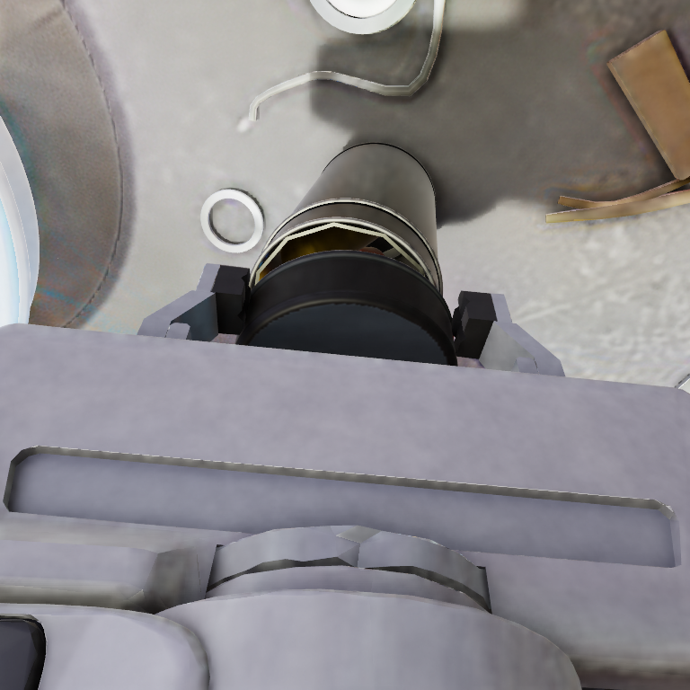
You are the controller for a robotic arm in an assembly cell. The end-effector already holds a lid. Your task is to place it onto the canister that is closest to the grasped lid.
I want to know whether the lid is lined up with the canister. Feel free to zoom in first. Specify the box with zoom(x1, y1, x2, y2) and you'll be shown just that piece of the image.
zoom(100, 70, 500, 470)
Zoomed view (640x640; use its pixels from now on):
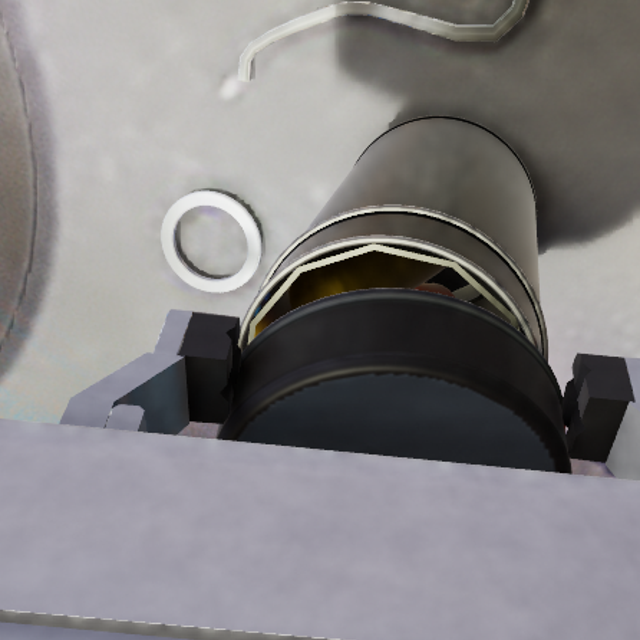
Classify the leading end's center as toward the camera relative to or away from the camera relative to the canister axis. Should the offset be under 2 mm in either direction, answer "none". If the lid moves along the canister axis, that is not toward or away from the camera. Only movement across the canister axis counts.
Away
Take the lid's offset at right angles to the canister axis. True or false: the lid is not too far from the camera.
False
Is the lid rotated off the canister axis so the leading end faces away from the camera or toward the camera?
Toward
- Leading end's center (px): (392, 431)
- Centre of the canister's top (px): (385, 391)
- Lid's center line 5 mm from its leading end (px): (391, 445)
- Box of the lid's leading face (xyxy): [222, 286, 563, 542]
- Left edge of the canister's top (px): (233, 345)
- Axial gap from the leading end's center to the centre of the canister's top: 13 mm
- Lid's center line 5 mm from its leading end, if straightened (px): (389, 441)
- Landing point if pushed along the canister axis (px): (399, 407)
